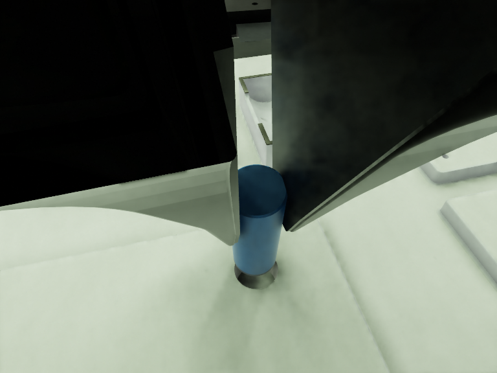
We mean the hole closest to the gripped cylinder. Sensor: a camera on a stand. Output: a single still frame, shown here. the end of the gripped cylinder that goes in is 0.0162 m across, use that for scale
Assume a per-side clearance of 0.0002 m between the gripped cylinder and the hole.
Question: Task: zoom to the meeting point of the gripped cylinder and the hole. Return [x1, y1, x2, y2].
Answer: [170, 100, 380, 310]
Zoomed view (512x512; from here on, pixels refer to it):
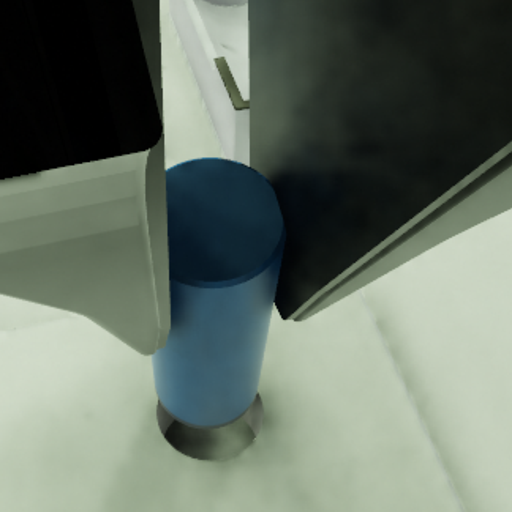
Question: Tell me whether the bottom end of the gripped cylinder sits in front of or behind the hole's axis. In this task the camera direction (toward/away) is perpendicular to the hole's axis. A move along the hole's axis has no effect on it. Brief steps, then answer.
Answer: Lower end at [206, 379], hole at [209, 410]
Gap along the axis ≈ 6.2 mm
Pushed straight in, it lands at [206, 399]
Its miss has a component of 10.9 px away from the viewer
Scale that way ≈ 5.56 px/mm
Offset = 10.9 / 5.56 = 2.0 mm
Answer: behind
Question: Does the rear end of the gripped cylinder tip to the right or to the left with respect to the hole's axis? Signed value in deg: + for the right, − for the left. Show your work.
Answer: Lower end at [206, 379]
30 mm back along its center line: [210, 297]
If it were straight, that would be at [206, 256]
The difference has a component of 3.9 px to the right
At about 7.86 px/mm, that's 3.9 / 7.86 = 0.5 mm
Its rear end leans asin(0.5 / 30) = 1° that way, so its lower end points to the left
Answer: +1
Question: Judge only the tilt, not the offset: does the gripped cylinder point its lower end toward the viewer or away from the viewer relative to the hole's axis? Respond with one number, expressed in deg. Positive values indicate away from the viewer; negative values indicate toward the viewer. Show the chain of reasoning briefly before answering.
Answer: If it were straight, the gripped cylinder would be seen about 31° from end-on
It's seen about 20° from end-on
Its rear end leans 31 - 20 = 11° toward the viewer, so its lower end points away from the viewer
Answer: +11
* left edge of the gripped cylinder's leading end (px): [154, 378]
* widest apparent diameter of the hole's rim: 106 px
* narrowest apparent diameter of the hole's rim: 93 px
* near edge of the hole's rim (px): [209, 460]
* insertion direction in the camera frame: [0.01, 0.68, 0.74]
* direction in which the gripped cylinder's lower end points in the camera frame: [0.00, 0.51, 0.86]
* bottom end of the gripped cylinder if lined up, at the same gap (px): [210, 390]
